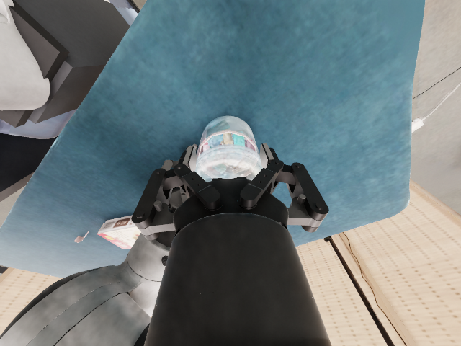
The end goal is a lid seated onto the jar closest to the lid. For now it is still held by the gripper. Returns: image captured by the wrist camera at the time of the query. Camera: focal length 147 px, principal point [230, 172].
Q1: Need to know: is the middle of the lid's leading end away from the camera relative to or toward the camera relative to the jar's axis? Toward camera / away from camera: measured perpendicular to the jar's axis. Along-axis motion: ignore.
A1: Away
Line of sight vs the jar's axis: 34 deg

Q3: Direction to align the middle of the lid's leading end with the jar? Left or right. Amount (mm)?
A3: Left, 0.9 mm

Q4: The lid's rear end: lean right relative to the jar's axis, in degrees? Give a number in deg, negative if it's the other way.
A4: 1
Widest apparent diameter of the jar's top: 59 px
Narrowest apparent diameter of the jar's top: 50 px
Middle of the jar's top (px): [228, 160]

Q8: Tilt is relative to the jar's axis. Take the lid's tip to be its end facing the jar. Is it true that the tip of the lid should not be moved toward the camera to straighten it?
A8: Yes

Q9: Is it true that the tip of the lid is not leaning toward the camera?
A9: No
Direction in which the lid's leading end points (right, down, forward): [-0.05, -0.77, 0.63]
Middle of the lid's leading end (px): [228, 171]
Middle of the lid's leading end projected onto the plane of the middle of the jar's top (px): [228, 162]
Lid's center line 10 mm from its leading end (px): [229, 176]
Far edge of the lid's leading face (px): [229, 190]

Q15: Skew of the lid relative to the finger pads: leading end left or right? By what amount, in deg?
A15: 0 deg

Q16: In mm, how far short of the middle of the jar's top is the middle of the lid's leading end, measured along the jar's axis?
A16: Unclear at this size: roughly 3 to 27 mm. A closer look would settle it.
